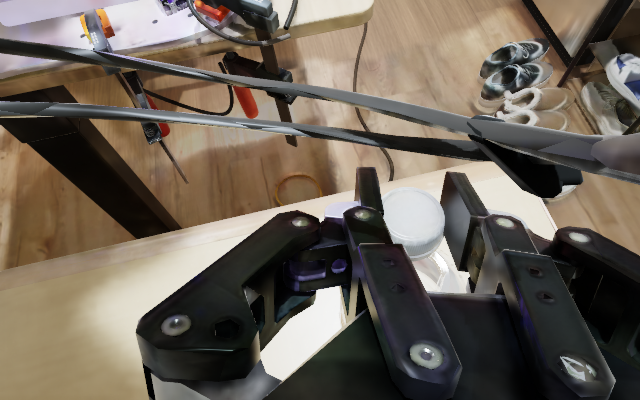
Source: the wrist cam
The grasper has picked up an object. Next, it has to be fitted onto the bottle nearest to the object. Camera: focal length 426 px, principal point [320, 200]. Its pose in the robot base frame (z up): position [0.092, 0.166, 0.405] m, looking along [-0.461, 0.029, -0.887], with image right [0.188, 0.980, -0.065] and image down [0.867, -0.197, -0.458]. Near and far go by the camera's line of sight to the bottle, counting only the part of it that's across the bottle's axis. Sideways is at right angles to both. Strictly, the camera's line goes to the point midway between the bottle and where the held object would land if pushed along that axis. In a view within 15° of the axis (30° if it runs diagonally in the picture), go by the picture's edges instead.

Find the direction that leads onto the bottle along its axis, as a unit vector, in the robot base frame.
[0.00, 0.00, -1.00]
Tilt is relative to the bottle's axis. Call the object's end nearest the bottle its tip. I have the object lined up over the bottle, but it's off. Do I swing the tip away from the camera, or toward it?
Away from the camera.
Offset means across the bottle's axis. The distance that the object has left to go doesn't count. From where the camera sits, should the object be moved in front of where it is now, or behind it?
in front
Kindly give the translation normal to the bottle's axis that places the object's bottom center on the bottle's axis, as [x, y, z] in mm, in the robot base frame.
[13.3, 2.1, 0.0]
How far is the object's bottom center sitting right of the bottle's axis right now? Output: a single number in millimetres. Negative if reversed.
-9.1
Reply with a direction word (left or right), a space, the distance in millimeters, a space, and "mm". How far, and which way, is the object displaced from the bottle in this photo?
left 9.1 mm
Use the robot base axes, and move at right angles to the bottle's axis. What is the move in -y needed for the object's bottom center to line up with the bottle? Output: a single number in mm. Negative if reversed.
-2.1
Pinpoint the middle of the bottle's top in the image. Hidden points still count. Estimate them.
[415, 269]
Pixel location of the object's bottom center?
[404, 228]
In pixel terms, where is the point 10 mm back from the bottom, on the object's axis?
[409, 215]
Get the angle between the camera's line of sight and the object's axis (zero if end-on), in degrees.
32 degrees
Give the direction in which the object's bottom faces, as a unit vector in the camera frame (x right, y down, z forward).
[-0.01, 0.56, 0.83]
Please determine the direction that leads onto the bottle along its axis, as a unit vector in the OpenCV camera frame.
[0.07, 0.46, 0.89]
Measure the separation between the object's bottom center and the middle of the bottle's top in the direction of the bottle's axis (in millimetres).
13.4 mm
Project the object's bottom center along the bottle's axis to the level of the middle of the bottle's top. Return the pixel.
[401, 241]
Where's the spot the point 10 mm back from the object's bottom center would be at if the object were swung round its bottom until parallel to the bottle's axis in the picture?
[407, 218]
